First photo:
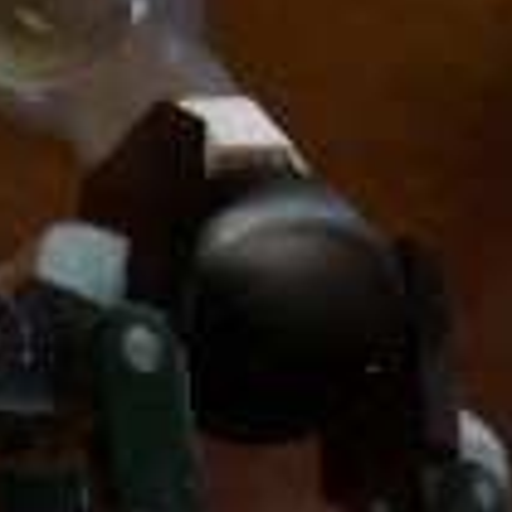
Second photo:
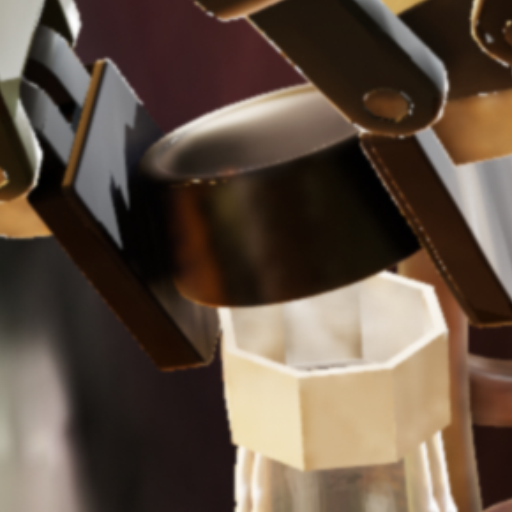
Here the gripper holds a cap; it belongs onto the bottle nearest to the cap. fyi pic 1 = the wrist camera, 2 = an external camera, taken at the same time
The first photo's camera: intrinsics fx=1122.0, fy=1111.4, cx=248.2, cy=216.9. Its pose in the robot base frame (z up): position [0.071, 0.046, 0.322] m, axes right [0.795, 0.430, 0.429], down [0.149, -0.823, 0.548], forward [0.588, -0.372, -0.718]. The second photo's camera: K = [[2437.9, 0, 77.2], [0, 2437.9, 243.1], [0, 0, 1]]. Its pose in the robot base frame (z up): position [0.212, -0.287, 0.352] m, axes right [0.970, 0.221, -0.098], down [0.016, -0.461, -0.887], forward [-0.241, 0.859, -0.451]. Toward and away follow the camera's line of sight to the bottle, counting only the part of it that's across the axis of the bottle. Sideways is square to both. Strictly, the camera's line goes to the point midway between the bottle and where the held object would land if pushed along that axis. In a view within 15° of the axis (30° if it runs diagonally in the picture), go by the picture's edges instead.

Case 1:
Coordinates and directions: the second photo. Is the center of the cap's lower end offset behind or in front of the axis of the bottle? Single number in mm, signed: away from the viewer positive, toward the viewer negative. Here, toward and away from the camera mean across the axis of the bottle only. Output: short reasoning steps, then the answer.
The second photo: leading end at (309, 253), bottle at (330, 318)
The first photo: leading end at (249, 275), bottle at (235, 222)
Let g be the gap along the axis, d the offset away from the second photo's camera, and s the offset to the right in the second photo
s ≈ -2.1 mm
In the second photo it looks 8.2 mm out along the axis: 0.87 g + 0.49 d = 8.2
In the first photo it looks 7.3 mm out along the axis: 0.69 g - 0.49 d + 0.53 s = 7.3
Solving: g = 10.6 mm, d = -2.2 mm
Answer: -2.2

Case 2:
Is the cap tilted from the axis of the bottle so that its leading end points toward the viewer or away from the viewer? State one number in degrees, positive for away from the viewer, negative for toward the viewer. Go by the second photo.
-9

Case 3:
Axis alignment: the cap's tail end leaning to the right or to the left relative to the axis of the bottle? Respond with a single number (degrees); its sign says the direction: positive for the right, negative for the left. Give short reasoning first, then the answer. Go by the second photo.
Leading end at (309, 253)
10 mm back along its center line: (287, 179)
If it were straight, that would be at (305, 181)
The difference has a component of 17.5 px to the left
At about 8.17 px/mm, that's 17.5 / 8.17 = 2.1 mm
Its tail end leans asin(2.1 / 10) = 12° that way, so its leading end points to the right
Answer: -12
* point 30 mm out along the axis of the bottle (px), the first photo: (331, 348)
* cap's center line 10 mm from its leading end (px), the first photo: (269, 308)
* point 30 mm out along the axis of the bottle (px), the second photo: (317, 102)
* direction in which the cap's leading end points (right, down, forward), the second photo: [0.30, 0.91, 0.29]
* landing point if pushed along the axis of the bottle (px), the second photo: (314, 327)
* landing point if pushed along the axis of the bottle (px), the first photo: (219, 234)

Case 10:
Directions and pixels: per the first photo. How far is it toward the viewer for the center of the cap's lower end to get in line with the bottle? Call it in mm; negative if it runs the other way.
0.0

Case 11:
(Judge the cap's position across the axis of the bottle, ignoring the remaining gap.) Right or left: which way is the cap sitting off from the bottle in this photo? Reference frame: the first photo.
left

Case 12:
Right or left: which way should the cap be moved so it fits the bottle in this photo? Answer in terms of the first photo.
right
